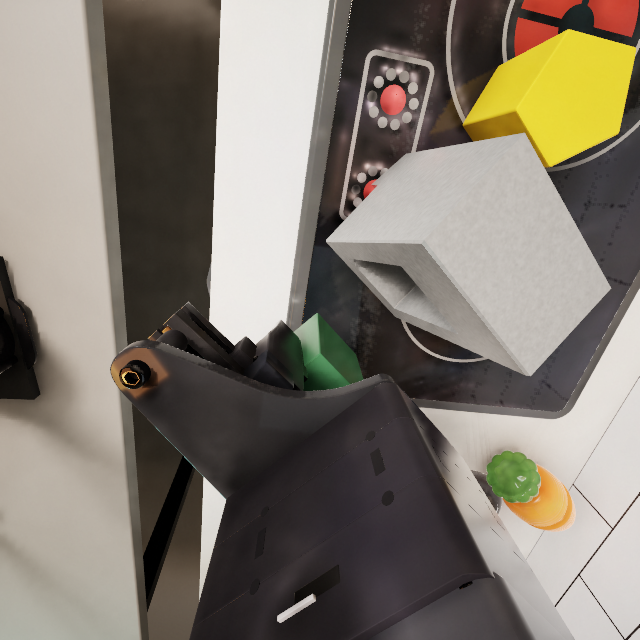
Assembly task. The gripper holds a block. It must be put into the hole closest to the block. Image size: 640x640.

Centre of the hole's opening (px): (396, 291)
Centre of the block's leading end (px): (341, 354)
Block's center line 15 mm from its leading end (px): (310, 377)
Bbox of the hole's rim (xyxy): [348, 258, 458, 334]
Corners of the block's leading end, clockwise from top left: (317, 312), (356, 354), (372, 407), (320, 352)
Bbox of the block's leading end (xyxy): [317, 312, 372, 407]
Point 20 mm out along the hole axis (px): (358, 332)
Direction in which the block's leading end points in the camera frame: [0.76, -0.62, -0.20]
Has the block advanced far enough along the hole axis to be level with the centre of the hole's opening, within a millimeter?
No
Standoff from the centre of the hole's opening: 2.99 cm
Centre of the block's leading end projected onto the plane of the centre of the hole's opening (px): (397, 294)
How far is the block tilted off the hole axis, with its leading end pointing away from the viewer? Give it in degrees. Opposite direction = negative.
-12
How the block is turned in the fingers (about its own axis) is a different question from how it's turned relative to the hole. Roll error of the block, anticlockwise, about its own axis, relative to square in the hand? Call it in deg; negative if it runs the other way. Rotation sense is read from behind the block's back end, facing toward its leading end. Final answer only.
0
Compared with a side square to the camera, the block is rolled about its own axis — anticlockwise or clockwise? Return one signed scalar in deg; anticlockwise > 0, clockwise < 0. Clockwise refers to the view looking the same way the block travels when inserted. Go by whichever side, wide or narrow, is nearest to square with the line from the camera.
-24
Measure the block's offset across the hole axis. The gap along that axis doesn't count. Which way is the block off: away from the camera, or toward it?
away
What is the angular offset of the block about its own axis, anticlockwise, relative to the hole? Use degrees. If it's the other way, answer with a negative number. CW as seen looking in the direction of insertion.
4
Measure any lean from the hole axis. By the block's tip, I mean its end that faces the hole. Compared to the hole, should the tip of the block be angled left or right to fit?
Left.
